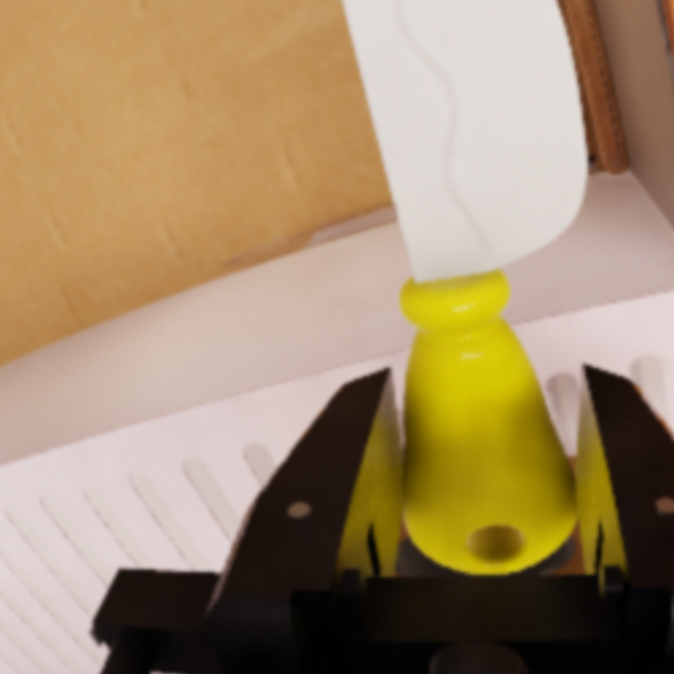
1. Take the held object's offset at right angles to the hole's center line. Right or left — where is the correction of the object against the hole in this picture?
Left
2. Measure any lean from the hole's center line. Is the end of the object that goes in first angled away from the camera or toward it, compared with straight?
toward
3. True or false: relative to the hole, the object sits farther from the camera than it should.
False
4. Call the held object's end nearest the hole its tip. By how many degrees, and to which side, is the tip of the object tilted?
4° to the right
